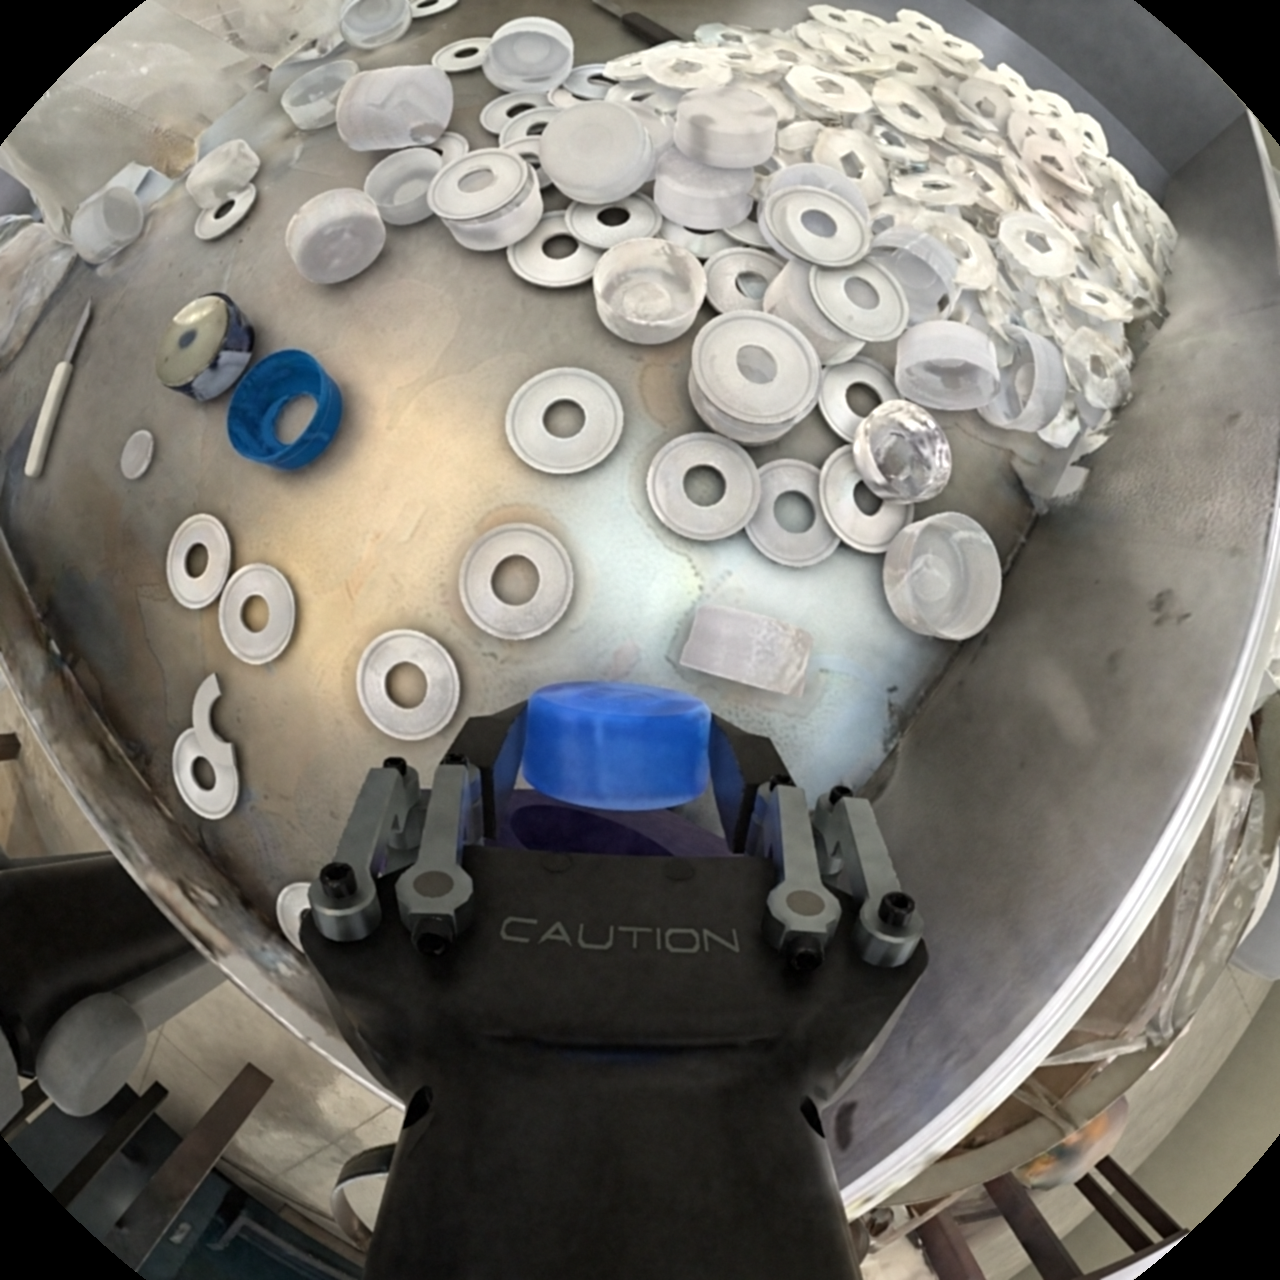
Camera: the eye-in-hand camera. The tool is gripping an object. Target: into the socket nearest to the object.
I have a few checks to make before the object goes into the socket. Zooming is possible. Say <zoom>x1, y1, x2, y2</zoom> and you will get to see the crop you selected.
<zoom>470, 650, 860, 1040</zoom>
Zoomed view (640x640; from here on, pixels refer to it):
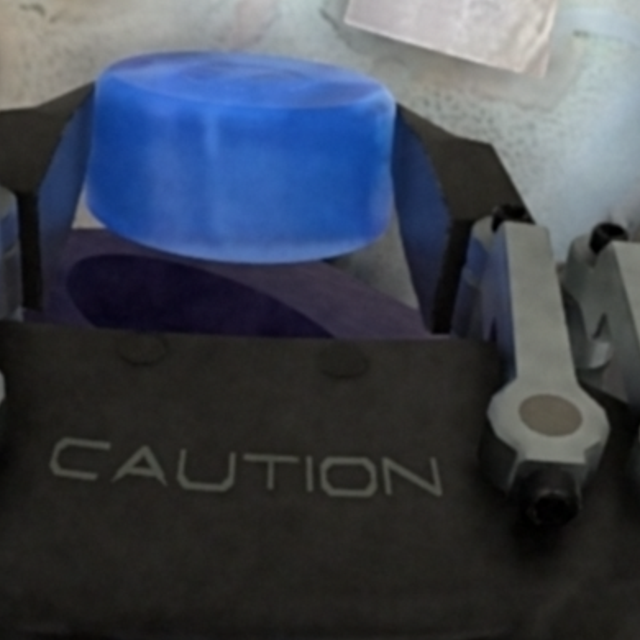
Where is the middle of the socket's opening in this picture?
(214, 323)
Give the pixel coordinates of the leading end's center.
(237, 204)
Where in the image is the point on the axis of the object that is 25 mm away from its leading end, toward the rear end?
(246, 76)
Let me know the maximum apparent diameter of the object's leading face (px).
305 px
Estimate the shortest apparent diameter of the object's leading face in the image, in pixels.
102 px
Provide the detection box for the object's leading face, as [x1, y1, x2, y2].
[83, 160, 389, 264]
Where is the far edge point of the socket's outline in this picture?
(230, 278)
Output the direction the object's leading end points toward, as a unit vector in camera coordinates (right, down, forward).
[-0.08, 0.99, 0.09]
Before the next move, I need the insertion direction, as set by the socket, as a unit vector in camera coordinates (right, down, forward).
[-0.35, 0.94, -0.01]
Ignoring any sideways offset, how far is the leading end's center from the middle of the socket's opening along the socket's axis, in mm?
23.6 mm
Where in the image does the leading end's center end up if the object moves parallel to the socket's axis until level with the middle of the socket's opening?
(196, 312)
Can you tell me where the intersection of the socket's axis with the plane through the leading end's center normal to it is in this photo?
(256, 214)
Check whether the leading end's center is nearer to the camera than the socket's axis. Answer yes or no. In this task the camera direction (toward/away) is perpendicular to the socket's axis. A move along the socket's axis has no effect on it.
no
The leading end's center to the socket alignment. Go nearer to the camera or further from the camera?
nearer
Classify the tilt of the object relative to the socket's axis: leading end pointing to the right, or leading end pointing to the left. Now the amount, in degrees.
right, 15°
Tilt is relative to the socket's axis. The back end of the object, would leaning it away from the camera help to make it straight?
Yes
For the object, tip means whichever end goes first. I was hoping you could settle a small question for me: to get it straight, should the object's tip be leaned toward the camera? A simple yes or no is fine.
Yes
